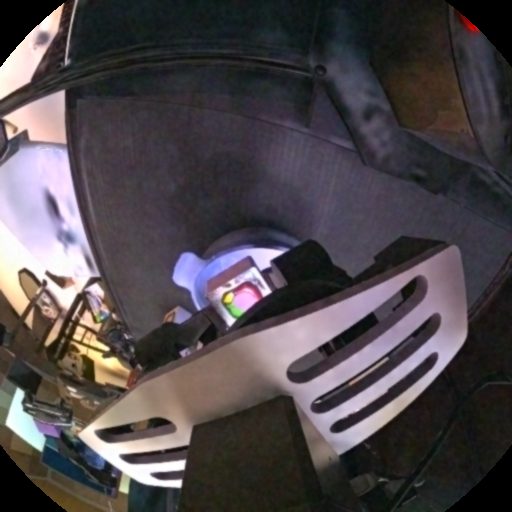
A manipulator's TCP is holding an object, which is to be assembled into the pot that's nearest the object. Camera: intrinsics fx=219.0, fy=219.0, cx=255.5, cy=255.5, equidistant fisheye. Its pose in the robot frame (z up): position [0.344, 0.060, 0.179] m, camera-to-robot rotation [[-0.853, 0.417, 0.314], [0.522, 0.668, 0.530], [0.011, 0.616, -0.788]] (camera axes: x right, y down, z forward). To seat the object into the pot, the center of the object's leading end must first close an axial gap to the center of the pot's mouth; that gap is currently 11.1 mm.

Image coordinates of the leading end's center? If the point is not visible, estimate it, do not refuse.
(240, 286)

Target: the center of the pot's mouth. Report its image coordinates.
(258, 299)

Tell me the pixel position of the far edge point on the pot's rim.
(256, 333)

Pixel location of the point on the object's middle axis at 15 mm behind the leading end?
(242, 296)

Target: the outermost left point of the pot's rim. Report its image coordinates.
(195, 298)

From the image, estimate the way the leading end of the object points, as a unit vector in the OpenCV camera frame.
[-0.16, -0.34, 0.93]

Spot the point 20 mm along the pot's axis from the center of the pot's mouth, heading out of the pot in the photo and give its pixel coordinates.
(258, 318)

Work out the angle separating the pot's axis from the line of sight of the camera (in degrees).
49.5

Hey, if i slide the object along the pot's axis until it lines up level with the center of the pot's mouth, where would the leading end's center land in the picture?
(241, 276)

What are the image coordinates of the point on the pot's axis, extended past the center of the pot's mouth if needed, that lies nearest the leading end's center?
(258, 309)

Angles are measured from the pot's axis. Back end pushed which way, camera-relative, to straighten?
Away from the camera.

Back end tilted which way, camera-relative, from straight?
Toward the camera.

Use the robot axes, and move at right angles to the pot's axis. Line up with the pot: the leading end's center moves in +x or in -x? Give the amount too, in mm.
3.1 mm +x

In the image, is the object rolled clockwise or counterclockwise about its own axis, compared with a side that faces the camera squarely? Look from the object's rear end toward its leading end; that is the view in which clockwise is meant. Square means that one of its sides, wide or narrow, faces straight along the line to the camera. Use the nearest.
counterclockwise

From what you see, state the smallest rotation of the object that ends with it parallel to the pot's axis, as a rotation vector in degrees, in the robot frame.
[-11, 17, 0]

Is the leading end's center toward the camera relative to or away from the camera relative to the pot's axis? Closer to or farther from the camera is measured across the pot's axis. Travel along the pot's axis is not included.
toward

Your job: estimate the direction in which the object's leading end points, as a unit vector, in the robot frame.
[0.29, 0.18, -0.94]

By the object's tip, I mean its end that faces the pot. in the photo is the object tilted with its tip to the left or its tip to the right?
left

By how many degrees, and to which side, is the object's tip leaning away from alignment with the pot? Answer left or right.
8.4 degrees, left

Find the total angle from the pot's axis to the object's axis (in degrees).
20.0
